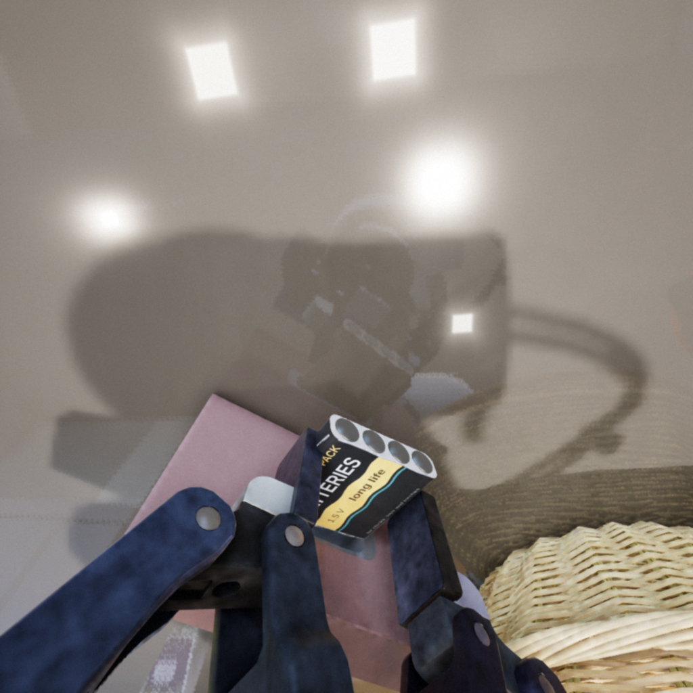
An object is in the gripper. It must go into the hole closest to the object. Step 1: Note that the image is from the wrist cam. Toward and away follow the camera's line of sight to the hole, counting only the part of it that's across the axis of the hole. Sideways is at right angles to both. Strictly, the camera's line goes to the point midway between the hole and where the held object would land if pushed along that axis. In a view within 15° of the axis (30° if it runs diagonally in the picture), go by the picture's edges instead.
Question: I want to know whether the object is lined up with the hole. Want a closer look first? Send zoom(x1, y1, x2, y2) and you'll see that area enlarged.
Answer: zoom(230, 420, 420, 610)
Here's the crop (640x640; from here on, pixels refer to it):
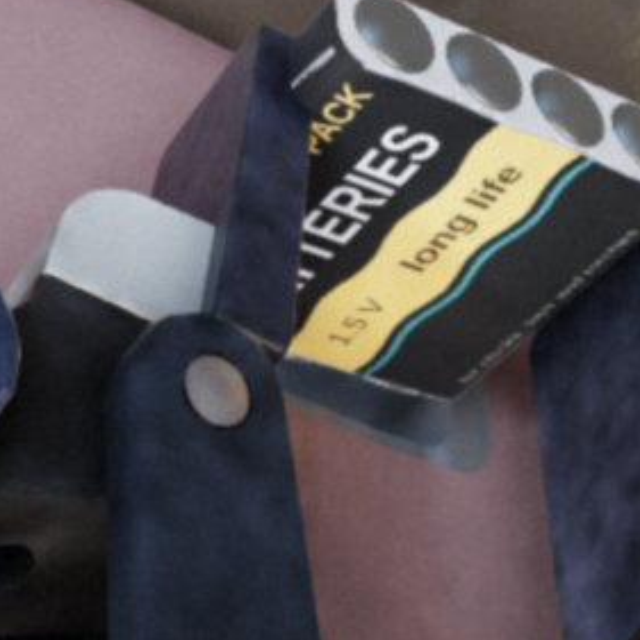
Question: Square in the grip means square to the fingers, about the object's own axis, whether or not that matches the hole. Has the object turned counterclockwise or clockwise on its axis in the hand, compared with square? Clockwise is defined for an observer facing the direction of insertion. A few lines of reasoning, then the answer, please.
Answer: Across its leading end, its midline runs from (122, 265) to (458, 368)
Square in the fingers, that would run from (129, 232) to (460, 400)
So it's rolled about 10° counterclockwise
Answer: Counterclockwise
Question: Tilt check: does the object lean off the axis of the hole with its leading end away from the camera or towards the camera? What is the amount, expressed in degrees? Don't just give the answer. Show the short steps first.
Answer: If it were straight, the object would be seen about 43° from end-on
It's seen about 45° from end-on
Its rear end leans 45 - 43 = 2° away from the camera, so its leading end points towards the camera
Answer: Towards, 2°
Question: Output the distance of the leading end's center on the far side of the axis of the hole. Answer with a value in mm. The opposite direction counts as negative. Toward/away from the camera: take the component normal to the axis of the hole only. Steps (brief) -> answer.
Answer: Leading end at (300, 319), hole at (284, 337)
Gap along the axis ≈ 1.9 mm
Pushed straight in, it lands at (292, 328)
Its miss has a component of 11.8 px away from the camera
Scale that way ≈ 7.03 px/mm
Offset = 11.8 / 7.03 = 1.7 mm
Answer: 1.7
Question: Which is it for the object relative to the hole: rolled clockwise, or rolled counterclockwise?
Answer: Counterclockwise
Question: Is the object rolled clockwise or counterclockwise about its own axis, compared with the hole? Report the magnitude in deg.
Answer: Counterclockwise, 8°
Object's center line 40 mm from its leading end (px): (512, 105)
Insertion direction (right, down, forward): [-0.54, 0.73, 0.42]
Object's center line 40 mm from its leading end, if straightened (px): (503, 109)
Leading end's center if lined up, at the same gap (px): (292, 328)
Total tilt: 2°
